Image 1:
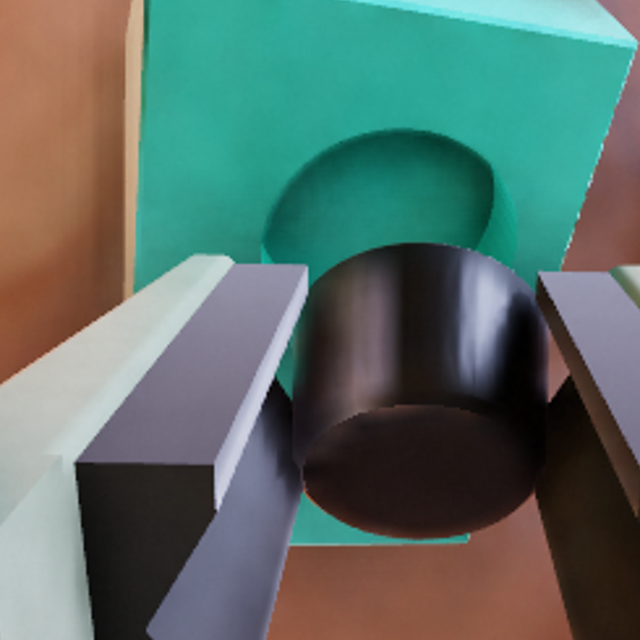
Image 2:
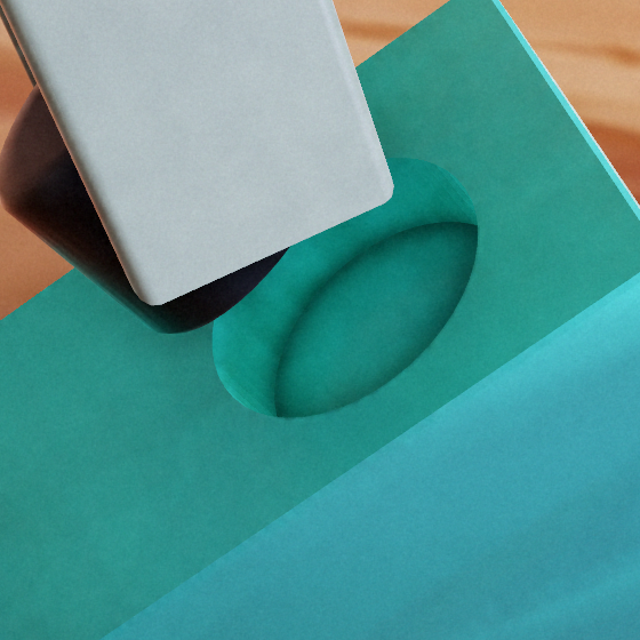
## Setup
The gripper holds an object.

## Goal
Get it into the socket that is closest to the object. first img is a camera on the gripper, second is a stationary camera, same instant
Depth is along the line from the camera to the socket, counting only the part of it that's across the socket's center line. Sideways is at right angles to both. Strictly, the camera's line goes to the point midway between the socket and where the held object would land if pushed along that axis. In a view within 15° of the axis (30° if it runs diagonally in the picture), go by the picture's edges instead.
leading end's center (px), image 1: (421, 337)
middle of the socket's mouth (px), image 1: (392, 251)
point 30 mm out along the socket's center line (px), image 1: (445, 405)
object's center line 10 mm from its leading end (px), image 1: (420, 405)
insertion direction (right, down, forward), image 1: [-0.22, -0.63, 0.75]
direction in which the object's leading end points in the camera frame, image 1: [-0.02, -0.76, 0.65]
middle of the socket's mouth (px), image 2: (340, 282)
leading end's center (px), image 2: (240, 207)
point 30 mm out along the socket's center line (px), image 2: (163, 96)
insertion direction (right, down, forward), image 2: [0.47, 0.55, 0.69]
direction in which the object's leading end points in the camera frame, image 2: [0.67, 0.52, 0.53]
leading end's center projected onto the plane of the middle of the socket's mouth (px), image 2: (328, 297)
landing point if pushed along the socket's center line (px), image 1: (396, 264)
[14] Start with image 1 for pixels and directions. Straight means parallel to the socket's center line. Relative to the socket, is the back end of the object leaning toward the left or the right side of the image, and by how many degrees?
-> Toward the left side, 14 degrees
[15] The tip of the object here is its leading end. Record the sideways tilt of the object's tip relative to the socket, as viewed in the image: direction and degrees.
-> Right, 14°
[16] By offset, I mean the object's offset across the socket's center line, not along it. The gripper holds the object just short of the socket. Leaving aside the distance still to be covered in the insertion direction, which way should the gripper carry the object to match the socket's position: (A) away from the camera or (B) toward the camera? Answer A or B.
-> B
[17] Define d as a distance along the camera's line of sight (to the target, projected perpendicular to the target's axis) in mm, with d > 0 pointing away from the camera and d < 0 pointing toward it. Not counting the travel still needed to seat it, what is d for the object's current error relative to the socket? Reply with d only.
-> 2.1
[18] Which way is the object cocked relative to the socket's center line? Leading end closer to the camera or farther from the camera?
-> closer
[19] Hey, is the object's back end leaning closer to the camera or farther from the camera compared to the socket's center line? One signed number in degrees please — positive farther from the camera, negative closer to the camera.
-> 6
